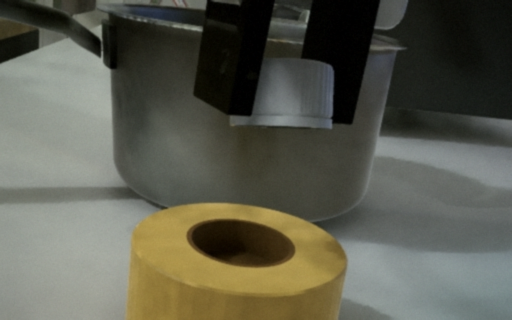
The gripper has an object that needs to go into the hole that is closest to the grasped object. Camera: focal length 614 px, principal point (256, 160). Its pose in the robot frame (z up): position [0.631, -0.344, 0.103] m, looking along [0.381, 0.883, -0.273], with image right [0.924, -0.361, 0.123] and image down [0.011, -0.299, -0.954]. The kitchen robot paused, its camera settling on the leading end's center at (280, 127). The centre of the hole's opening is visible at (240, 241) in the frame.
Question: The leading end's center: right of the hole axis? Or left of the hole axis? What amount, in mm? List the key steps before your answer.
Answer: Leading end at (280, 127), hole at (240, 241)
Gap along the axis ≈ 35.2 mm
Pushed straight in, it lands at (263, 245)
Its miss has a component of 23.4 px right
Scale that way ≈ 3.47 px/mm
Offset = 23.4 / 3.47 = 6.7 mm
Answer: right, 6.7 mm

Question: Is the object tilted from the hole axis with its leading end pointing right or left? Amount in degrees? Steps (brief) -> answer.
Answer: Leading end at (280, 127)
10 mm back along its center line: (281, 90)
If it were straight, that would be at (285, 90)
The difference has a component of 3.4 px left
At about 3.72 px/mm, that's 3.4 / 3.72 = 0.9 mm
Its upper end leans asin(0.9 / 10) = 5° that way, so its leading end points right
Answer: right, 5 deg

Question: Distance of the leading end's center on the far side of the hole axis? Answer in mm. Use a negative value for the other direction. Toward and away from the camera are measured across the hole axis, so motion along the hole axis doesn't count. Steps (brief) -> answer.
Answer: Leading end at (280, 127), hole at (240, 241)
Gap along the axis ≈ 35.2 mm
Pushed straight in, it lands at (263, 245)
Its miss has a component of 1.7 px toward the camera
Scale that way ≈ 1.4 px/mm
Offset = 1.7 / 1.4 = 1.2 mm
Answer: -1.2

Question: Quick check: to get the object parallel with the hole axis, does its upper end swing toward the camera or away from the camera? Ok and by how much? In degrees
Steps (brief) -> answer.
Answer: If it were straight, the object would be seen about 78° from end-on
It's seen about 91° from end-on
Its upper end leans 91 - 78 = 13° away from the camera, so its leading end points toward the camera
Answer: toward, 13 deg

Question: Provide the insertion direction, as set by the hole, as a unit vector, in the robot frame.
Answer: [0.00, 0.00, -1.00]

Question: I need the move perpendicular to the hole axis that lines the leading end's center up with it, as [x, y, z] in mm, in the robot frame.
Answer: [-5.6, 3.9, 0.0]

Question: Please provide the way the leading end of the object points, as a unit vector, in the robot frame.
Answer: [-0.01, -0.26, -0.97]
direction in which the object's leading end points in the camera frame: [-0.04, 1.00, 0.03]
